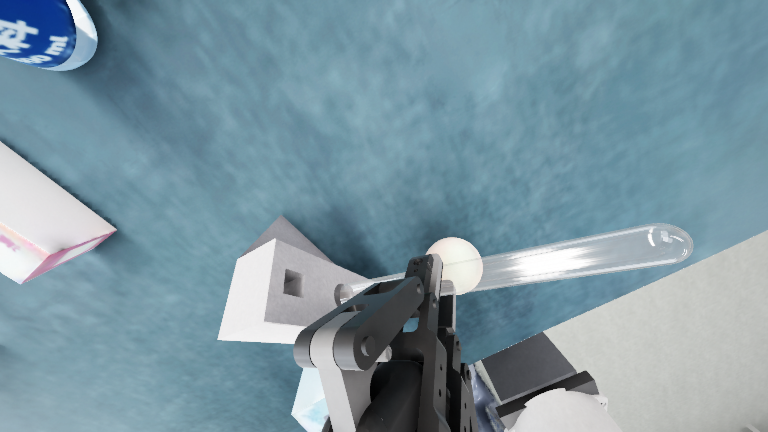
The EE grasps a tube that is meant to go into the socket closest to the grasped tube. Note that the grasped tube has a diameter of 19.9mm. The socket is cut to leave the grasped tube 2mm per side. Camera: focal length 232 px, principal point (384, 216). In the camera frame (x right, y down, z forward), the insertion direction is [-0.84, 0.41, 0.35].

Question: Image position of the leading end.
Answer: (347, 296)

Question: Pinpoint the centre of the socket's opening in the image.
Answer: (343, 297)

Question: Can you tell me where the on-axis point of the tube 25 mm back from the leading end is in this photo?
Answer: (372, 292)

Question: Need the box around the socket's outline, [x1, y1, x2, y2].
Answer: [334, 283, 352, 312]

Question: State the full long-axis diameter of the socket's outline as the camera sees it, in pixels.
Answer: 30

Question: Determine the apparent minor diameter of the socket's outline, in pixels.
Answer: 17

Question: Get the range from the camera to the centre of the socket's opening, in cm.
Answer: 20.9 cm

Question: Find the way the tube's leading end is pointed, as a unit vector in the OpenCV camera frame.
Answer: [-0.86, 0.28, 0.43]

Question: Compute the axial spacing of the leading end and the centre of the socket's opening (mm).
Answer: 3.9

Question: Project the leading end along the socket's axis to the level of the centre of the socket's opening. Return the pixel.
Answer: (343, 297)

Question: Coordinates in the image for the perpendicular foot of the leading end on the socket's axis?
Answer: (347, 296)

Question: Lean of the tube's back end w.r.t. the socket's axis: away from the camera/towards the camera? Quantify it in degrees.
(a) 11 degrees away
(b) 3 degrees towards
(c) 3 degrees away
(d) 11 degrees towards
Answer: b

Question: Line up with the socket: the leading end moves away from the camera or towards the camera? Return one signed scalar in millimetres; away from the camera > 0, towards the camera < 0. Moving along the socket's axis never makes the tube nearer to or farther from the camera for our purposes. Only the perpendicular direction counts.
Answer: 0.0
